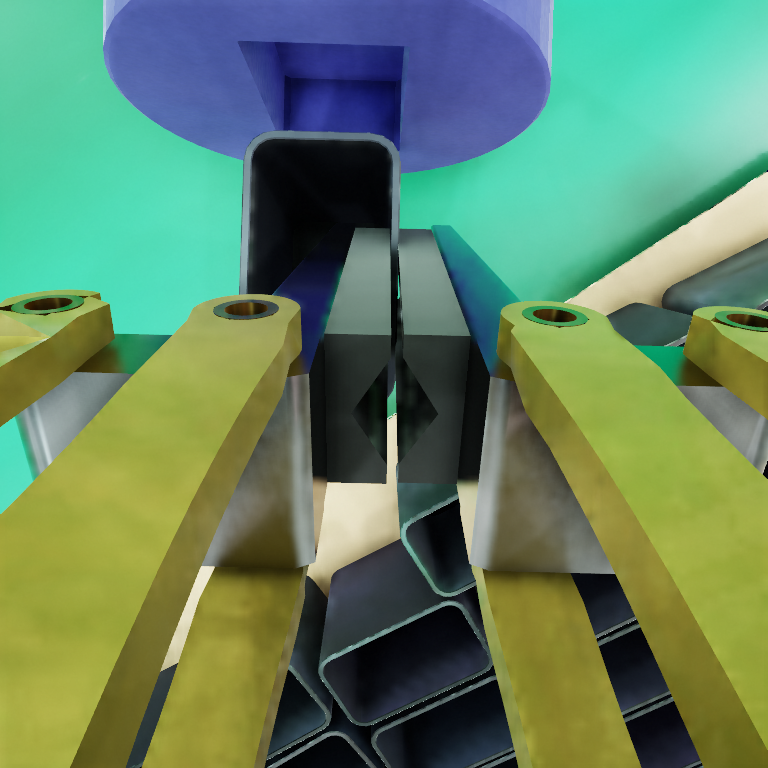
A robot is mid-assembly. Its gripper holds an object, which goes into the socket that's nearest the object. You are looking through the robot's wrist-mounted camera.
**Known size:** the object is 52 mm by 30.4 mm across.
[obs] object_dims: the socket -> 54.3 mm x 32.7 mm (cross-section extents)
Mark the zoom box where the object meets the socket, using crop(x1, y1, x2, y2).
crop(50, 0, 420, 370)
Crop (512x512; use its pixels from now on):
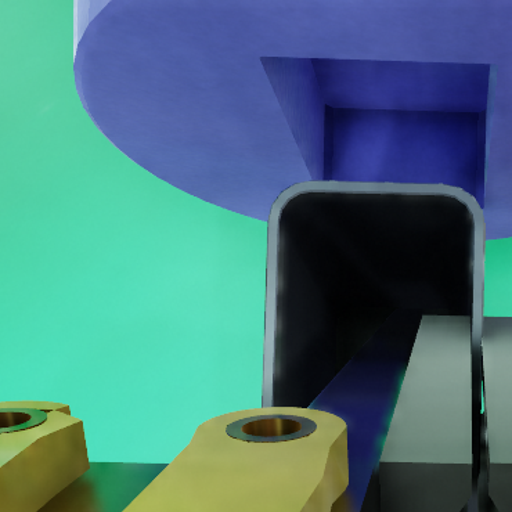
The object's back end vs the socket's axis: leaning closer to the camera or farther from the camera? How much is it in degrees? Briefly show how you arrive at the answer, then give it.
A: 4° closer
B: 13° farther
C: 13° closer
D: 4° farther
If it were straight, the object would be seen about 73° from end-on
It's seen about 69° from end-on
Its back end leans 73 - 69 = 4° closer to the camera, so its leading end points farther from the camera
=> A
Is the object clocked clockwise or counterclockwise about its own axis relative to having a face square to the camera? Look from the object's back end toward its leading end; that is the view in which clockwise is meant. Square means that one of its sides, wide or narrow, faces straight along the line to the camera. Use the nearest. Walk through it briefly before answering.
Across its leading end, its midline runs from (317, 250) to (468, 254)
Square to the camera, that would run from (316, 247) to (468, 257)
So it's rolled about 5° counterclockwise
=> Counterclockwise
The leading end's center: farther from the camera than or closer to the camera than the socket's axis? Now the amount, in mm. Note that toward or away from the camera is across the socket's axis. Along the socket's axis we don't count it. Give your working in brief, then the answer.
Leading end at (393, 252), socket at (393, 149)
Gap along the axis ≈ 17.2 mm
Pushed straight in, it lands at (395, 150)
Its miss has a component of 1.3 px farther from the camera
Scale that way ≈ 2.6 px/mm
Offset = 1.3 / 2.6 = 0.5 mm
=> Farther, 0.5 mm
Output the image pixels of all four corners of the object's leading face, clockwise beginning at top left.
(283, 178), (471, 182), (467, 302), (339, 299)
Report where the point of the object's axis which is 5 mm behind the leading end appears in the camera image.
(392, 281)
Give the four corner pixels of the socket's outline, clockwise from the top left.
(258, 56), (498, 64), (483, 211), (323, 206)
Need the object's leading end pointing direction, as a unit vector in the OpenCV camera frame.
[0.02, -1.00, 0.03]
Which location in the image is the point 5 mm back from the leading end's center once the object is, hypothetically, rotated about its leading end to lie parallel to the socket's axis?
(392, 281)
